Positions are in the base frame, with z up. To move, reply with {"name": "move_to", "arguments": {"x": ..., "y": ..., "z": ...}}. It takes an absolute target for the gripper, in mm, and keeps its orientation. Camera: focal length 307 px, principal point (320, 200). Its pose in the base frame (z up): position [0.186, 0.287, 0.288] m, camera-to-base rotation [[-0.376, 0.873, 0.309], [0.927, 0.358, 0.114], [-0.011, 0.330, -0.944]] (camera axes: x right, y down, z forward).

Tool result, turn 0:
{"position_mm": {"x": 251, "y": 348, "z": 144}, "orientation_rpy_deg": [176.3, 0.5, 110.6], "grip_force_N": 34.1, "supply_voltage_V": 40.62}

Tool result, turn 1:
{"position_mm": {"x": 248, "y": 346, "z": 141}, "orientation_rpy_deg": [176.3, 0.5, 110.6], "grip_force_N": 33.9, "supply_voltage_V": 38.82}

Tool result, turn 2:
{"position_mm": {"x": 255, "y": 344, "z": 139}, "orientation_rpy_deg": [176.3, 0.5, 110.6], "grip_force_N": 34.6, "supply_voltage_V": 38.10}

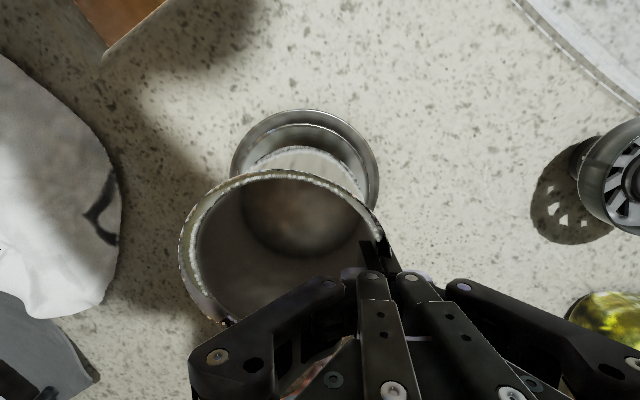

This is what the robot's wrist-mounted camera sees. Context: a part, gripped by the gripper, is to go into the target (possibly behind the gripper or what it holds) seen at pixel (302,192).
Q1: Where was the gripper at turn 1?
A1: {"x": 248, "y": 346, "z": 141}
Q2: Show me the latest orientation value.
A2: [176.3, 0.5, 110.6]
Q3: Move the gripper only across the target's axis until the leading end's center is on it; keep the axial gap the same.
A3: {"name": "move_to", "arguments": {"x": 256, "y": 343, "z": 139}}
